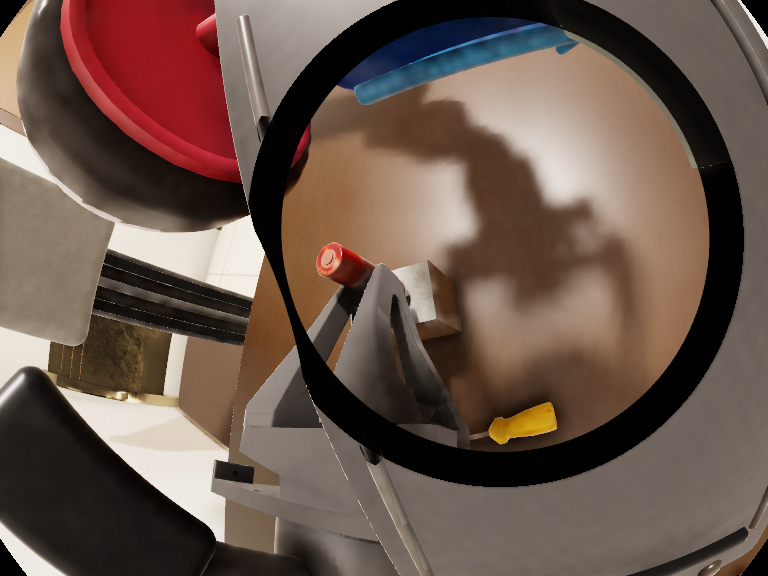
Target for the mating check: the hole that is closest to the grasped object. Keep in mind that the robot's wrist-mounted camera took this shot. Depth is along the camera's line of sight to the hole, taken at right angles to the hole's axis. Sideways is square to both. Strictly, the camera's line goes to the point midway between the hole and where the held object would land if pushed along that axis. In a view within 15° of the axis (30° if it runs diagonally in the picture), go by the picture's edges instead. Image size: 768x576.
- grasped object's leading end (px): (393, 292)
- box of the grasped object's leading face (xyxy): [382, 279, 405, 305]
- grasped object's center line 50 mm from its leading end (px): (326, 258)
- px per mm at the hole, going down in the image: 1.9
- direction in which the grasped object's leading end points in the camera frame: [0.54, 0.27, 0.80]
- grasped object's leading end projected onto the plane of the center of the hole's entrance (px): (398, 295)
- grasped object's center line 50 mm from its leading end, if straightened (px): (332, 259)
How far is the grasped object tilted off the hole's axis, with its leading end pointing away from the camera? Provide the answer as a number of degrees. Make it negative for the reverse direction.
-4
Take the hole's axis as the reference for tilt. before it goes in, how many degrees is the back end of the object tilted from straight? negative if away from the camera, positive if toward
-4°
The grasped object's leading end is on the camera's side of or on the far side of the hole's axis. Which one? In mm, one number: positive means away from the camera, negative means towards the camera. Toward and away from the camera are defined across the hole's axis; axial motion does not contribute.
0
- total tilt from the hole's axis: 4°
